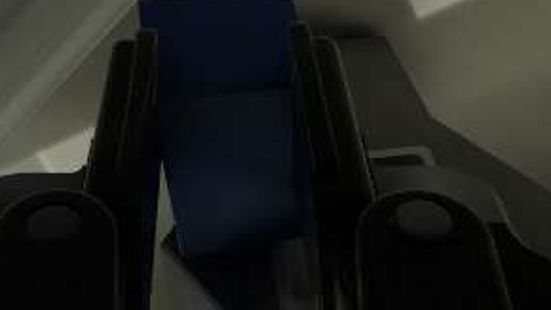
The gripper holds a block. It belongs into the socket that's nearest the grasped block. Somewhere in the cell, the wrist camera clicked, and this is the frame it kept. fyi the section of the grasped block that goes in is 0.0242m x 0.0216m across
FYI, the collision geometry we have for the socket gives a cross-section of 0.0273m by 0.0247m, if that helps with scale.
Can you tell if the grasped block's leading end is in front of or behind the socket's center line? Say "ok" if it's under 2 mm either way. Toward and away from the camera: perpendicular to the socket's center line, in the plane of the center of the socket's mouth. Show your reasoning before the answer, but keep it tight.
Leading end at [237, 195], socket at [361, 221]
Gap along the axis ≈ 2.5 mm
Pushed straight in, it lands at [239, 208]
Its miss has a component of 17.7 px away from the viewer
Scale that way ≈ 4.7 px/mm
Offset = 17.7 / 4.7 = 3.8 mm
Answer: behind

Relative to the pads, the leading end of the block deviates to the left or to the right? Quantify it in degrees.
3° right

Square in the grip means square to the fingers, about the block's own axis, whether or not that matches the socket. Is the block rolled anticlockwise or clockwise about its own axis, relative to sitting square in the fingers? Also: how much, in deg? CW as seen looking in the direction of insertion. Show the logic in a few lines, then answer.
Across its leading end, its midline runs from [172, 205] to [302, 186]
Square in the fingers, that would run from [172, 198] to [304, 192]
So it's rolled about 9° anticlockwise
Answer: 9° anticlockwise

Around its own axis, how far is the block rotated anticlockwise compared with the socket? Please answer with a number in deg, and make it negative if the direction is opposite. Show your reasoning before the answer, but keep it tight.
Across its leading end, its midline runs from [172, 205] to [302, 186]
Matched to the socket, that would run from [171, 201] to [303, 189]
So it's rolled about 5° anticlockwise
Answer: 5

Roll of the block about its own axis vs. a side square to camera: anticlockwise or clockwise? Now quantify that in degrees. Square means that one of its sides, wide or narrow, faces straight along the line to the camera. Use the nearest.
6° anticlockwise

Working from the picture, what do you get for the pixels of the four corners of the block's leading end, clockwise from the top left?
[163, 155], [284, 138], [322, 242], [180, 263]

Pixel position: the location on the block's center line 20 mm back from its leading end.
[227, 85]

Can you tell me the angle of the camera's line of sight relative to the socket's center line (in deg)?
48

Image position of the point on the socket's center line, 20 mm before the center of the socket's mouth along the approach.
[356, 109]

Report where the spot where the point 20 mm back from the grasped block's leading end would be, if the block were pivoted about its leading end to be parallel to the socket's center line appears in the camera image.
[225, 86]
